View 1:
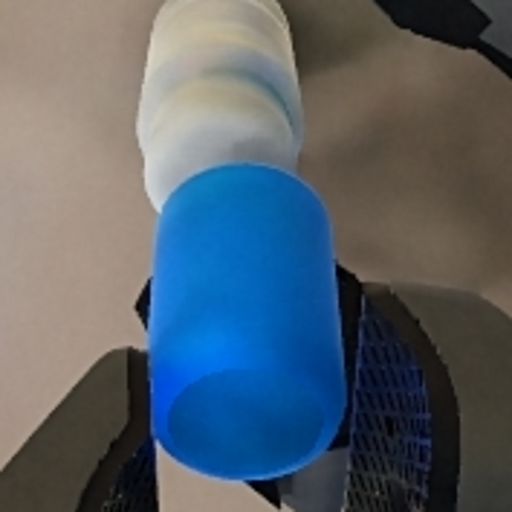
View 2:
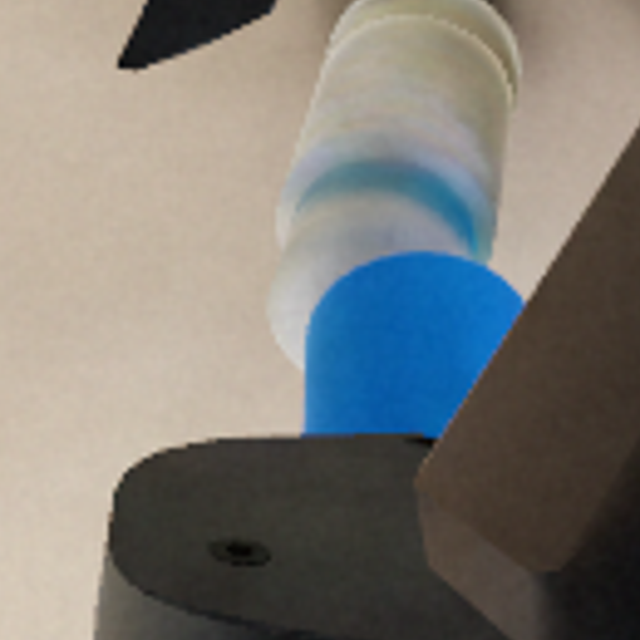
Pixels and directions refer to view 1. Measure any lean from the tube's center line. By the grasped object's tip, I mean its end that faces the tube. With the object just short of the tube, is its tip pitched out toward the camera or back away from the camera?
Out toward the camera
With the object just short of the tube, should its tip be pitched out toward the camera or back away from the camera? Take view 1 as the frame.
Back away from the camera
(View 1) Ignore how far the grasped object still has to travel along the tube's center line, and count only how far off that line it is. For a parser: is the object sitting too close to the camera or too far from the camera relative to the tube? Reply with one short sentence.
It is too far from the camera.
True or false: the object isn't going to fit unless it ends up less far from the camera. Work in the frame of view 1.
True
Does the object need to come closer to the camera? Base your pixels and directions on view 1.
Yes.
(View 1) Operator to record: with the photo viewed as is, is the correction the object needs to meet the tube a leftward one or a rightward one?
Leftward
